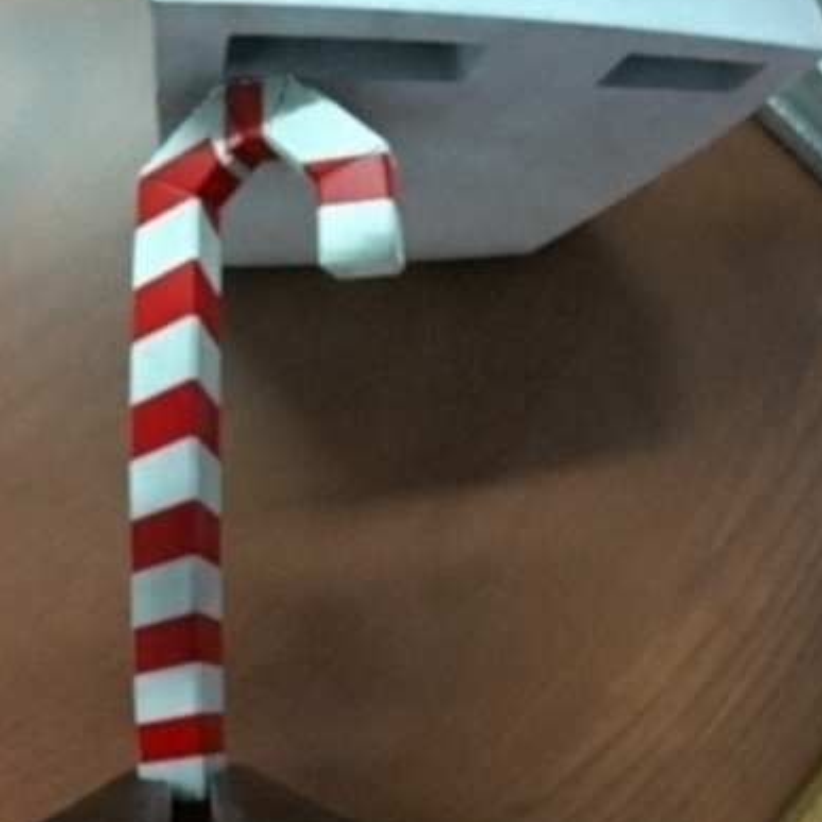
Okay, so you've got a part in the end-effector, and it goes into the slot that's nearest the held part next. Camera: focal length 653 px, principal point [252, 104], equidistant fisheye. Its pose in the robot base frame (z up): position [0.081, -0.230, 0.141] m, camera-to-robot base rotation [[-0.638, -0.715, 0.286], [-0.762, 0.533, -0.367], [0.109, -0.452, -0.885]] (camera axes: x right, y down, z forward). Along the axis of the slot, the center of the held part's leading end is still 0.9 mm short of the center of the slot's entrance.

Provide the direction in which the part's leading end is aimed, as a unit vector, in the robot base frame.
[0.77, -0.63, 0.04]
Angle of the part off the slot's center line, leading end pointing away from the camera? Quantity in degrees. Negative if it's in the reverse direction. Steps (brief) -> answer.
If it were straight, the part would be seen about 62° from end-on
It's seen about 64° from end-on
Its tail end leans 64 - 62 = 2° further from the camera, so its leading end points nearer to the camera
Answer: -2
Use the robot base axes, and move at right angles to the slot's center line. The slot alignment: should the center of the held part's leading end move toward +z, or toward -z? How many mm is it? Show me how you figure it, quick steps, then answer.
Move to the right ≈ 9.6 mm, along [-0.60, -0.77, 0.23]
Move further from the camera ≈ -3.2 mm, along [-0.14, -0.18, -0.97]
z: 9.6 × 0.23 + -3.2 × -0.97 = 5.3 mm
Answer: +z, 5.3 mm
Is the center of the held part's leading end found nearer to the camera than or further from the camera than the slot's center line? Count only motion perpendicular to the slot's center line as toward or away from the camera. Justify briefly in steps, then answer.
Leading end at [263, 91], slot at [357, 59]
Gap along the axis ≈ 0.9 mm
Pushed straight in, it lands at [263, 83]
Its miss has a component of 15.9 px further from the camera
Scale that way ≈ 4.9 px/mm
Offset = 15.9 / 4.9 = 3.2 mm
Answer: further
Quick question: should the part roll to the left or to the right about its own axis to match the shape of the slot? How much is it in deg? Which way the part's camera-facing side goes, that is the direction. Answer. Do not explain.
right, 25°
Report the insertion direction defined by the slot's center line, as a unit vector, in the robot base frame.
[0.79, -0.61, 0.00]
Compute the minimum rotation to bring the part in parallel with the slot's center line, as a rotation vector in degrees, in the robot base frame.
[1, 2, 1]
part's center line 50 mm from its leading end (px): [269, 606]
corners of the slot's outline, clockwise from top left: [227, 33], [491, 44], [462, 82], [222, 76]
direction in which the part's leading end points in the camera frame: [-0.01, -0.91, 0.42]
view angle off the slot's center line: 60°
